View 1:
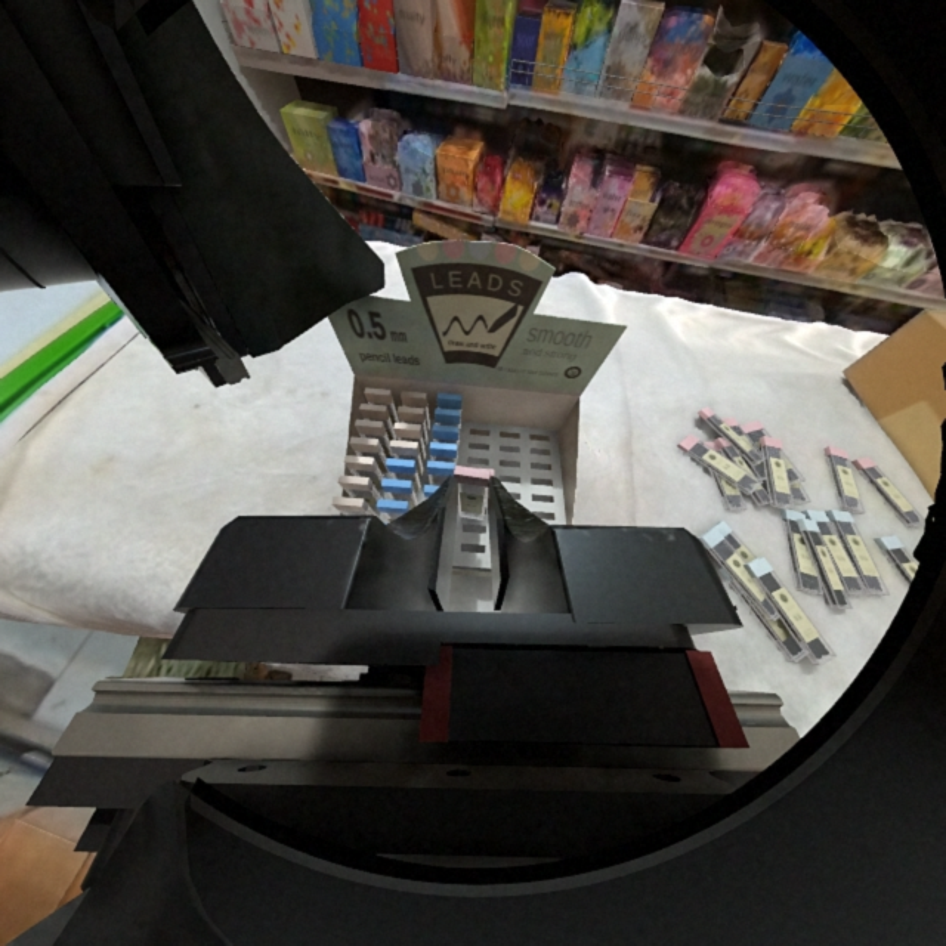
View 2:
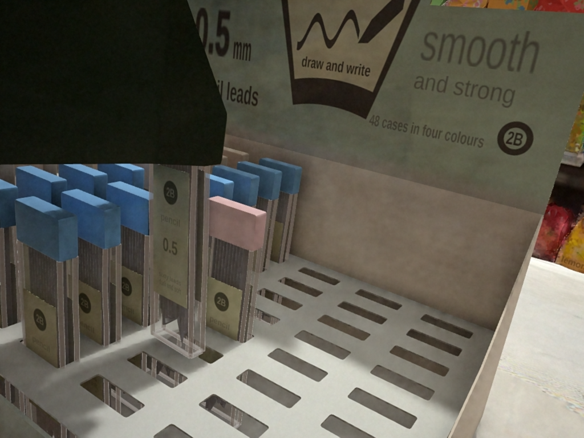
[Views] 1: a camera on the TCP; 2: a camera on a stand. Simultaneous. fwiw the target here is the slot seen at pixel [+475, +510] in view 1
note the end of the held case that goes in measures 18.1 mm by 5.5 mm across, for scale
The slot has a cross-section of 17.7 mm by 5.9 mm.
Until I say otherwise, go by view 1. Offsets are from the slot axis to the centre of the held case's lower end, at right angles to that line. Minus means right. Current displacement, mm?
1.6 mm
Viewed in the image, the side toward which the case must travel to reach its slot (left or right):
Right
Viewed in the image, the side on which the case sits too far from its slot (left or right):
Left
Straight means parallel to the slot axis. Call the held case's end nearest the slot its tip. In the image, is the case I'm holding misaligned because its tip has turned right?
Yes
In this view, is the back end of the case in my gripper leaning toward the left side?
Yes
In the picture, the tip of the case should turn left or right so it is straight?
left
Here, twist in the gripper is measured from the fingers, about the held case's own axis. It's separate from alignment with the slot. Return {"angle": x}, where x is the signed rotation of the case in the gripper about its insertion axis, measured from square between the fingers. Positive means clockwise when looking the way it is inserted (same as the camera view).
{"angle": 8}
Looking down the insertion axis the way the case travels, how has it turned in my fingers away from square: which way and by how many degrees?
Clockwise, 8 degrees
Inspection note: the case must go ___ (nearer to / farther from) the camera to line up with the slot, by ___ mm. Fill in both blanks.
Farther from, 5.0 mm
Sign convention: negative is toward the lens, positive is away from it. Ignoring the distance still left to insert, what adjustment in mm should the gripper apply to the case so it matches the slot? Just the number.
5.0
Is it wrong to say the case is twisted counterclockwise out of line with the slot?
Yes
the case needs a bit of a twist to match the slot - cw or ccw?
ccw
